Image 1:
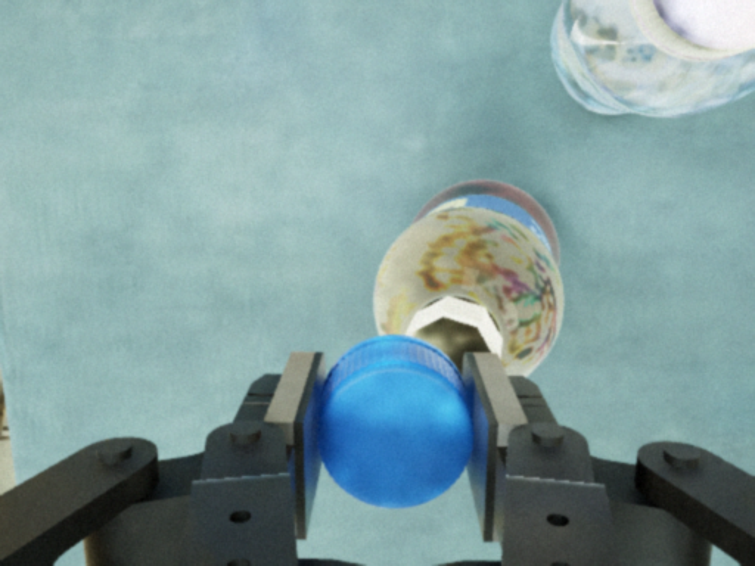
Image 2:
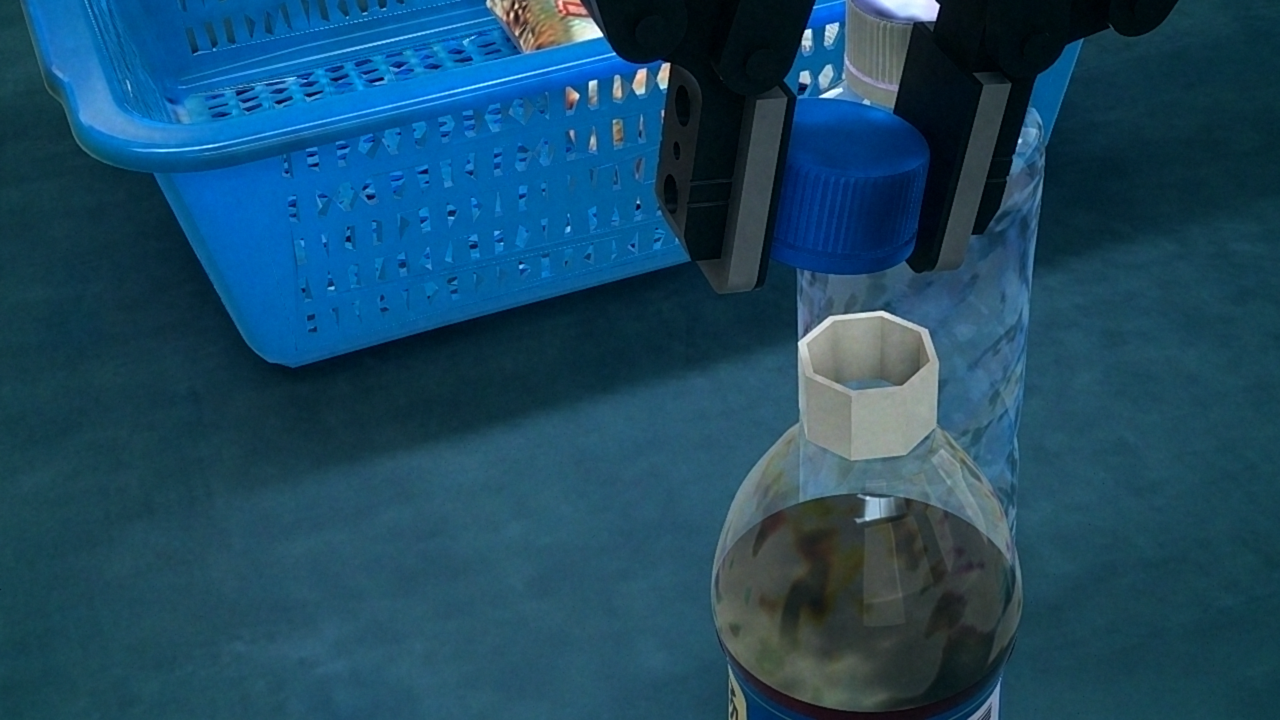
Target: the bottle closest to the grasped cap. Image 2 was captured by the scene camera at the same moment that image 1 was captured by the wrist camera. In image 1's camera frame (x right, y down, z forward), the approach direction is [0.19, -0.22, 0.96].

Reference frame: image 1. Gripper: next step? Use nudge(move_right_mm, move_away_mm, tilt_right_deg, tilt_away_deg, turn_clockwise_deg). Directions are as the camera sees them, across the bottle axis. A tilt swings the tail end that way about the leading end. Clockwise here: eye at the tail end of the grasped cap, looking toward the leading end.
nudge(7.9, -3.1, -10, 5, 0)
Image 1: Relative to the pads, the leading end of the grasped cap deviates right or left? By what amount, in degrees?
1° left
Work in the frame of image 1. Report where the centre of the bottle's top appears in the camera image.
[448, 360]
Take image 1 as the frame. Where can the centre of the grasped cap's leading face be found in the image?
[393, 404]
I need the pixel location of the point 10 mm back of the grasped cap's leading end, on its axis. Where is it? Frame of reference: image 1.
[394, 422]
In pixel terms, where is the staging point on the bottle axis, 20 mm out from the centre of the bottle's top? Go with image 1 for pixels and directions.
[438, 390]
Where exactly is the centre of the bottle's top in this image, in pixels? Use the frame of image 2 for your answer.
[867, 352]
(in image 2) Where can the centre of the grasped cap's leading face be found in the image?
[823, 229]
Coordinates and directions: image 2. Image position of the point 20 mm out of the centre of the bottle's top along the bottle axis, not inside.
[868, 259]
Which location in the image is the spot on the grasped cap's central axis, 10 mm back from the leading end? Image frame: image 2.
[833, 176]
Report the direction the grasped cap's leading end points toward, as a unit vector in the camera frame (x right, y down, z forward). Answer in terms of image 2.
[-0.11, 0.84, 0.53]
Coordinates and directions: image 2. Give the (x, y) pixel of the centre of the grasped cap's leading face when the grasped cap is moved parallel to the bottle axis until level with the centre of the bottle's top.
[824, 365]
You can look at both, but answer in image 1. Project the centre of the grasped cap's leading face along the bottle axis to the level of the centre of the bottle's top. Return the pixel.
[413, 360]
